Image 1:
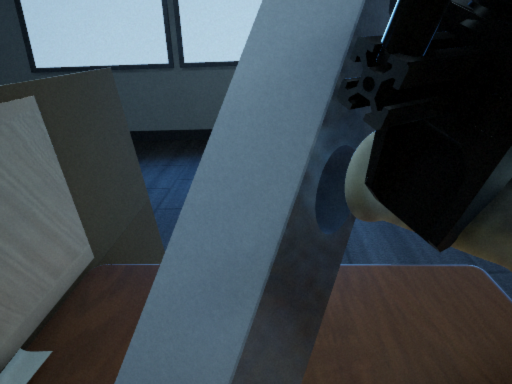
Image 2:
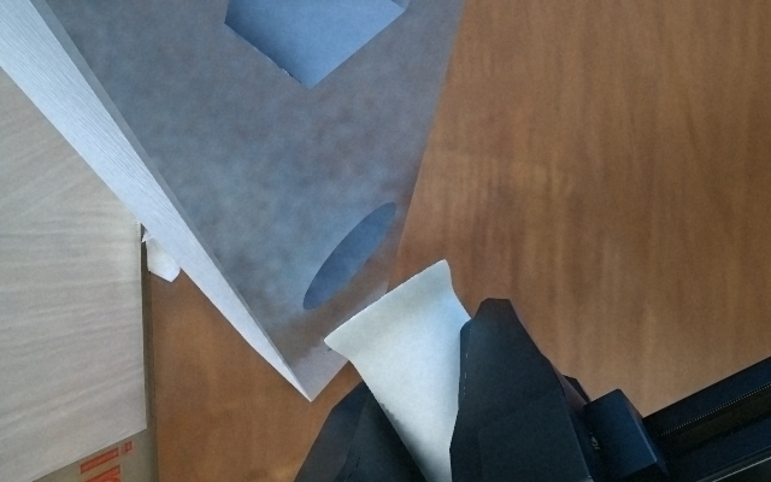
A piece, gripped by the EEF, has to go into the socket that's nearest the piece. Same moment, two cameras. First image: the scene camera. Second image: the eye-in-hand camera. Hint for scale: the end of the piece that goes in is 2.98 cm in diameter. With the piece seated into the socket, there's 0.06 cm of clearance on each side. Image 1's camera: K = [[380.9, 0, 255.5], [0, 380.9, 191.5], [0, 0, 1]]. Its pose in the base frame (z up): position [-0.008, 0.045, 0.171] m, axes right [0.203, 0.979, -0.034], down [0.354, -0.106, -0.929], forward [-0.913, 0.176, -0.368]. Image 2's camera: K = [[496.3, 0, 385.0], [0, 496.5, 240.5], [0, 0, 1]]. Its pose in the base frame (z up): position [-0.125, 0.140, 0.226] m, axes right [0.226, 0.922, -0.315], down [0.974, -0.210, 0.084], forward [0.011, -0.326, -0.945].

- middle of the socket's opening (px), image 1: (338, 190)
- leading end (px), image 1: (377, 175)
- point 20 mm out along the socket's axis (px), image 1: (396, 203)
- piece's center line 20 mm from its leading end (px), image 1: (436, 192)
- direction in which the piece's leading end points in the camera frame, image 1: [-0.56, -0.26, 0.79]
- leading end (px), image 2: (385, 299)
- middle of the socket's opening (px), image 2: (351, 257)
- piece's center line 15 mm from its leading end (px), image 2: (425, 361)
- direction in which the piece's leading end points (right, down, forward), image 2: [-0.55, -0.82, 0.14]
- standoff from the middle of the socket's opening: 13.0 mm
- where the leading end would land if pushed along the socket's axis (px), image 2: (338, 259)
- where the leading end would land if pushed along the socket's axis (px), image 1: (340, 168)
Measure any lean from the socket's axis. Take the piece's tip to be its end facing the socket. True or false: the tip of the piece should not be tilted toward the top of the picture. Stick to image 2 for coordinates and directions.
True
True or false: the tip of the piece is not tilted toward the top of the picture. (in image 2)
False
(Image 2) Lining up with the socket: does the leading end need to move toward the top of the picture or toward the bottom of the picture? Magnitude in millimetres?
2.3 mm up
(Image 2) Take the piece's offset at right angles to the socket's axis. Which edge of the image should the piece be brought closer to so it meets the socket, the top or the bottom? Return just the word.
top
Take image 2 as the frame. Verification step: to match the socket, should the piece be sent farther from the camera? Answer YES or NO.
YES
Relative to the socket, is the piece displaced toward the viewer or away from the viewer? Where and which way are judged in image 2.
Toward the viewer
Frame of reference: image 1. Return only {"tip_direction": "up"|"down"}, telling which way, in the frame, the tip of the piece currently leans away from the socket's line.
{"tip_direction": "up"}
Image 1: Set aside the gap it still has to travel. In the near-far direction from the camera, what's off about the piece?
It's too near the camera.
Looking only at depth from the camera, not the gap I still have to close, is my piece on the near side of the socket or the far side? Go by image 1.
It's on the near side.
